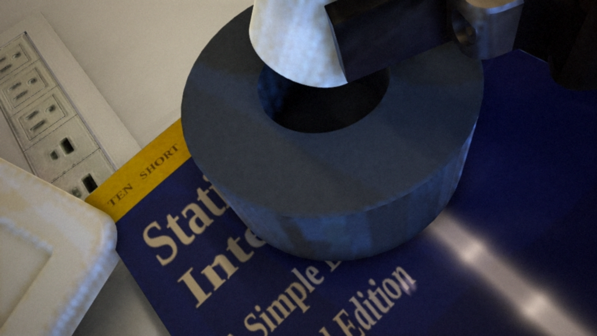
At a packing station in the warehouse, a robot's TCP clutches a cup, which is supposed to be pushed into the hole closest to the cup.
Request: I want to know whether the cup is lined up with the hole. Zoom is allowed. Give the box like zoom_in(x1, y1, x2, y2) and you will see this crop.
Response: zoom_in(180, 0, 430, 250)
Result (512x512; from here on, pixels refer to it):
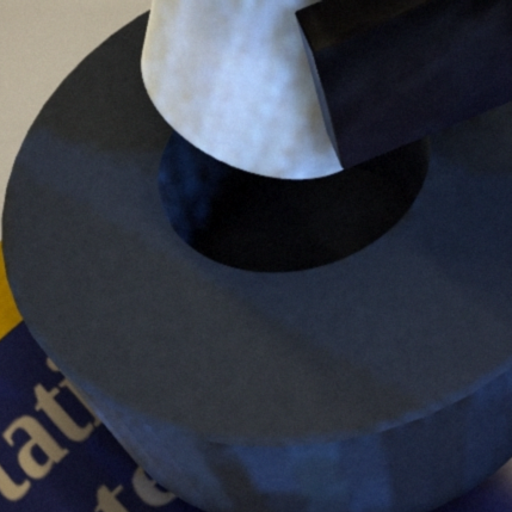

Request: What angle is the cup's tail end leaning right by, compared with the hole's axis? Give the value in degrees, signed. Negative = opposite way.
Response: +29

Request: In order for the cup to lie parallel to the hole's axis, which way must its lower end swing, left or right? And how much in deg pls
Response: right, 29°

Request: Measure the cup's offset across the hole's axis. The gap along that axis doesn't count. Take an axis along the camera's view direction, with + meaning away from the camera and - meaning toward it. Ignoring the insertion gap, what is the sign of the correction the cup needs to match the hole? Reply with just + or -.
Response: -

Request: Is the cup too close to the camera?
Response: No.

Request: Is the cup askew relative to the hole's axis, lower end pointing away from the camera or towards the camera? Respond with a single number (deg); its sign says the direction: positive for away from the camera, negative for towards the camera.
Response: -1

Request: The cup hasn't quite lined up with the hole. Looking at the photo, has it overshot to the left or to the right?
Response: It has overshot to the left.

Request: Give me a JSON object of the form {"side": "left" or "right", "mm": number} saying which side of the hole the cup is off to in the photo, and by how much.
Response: {"side": "left", "mm": 2}
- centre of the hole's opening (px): (290, 158)
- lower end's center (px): (259, 93)
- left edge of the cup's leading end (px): (139, 75)
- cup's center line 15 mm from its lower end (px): (293, 10)
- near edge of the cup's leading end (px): (281, 183)
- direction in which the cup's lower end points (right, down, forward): [-0.29, 0.54, 0.79]
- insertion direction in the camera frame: [0.20, 0.48, 0.85]
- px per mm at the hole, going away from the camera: 4.6
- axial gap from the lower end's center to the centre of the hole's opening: 12 mm
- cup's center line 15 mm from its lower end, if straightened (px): (240, 13)
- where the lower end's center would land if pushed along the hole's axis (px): (272, 145)
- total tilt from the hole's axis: 29°
